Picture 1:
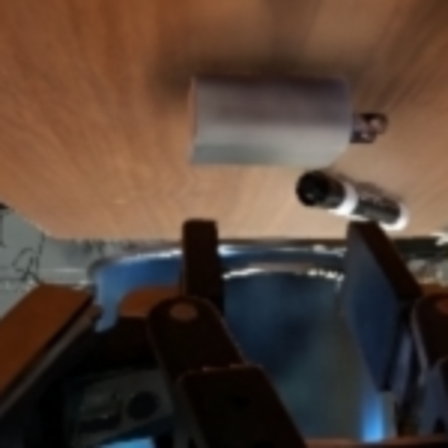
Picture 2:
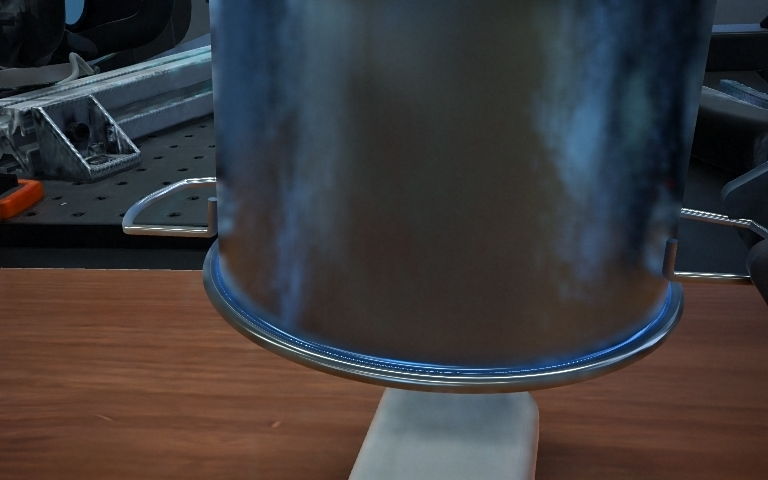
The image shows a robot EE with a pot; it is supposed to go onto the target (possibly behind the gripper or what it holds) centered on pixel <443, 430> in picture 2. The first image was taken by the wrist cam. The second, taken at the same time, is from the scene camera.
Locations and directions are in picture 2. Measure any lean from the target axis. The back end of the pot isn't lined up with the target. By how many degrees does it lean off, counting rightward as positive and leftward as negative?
+5°
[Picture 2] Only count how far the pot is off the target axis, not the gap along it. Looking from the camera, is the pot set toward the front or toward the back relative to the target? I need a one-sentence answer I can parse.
It is set toward the back.
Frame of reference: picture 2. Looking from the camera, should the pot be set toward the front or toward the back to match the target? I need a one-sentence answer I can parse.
It should be set toward the front.
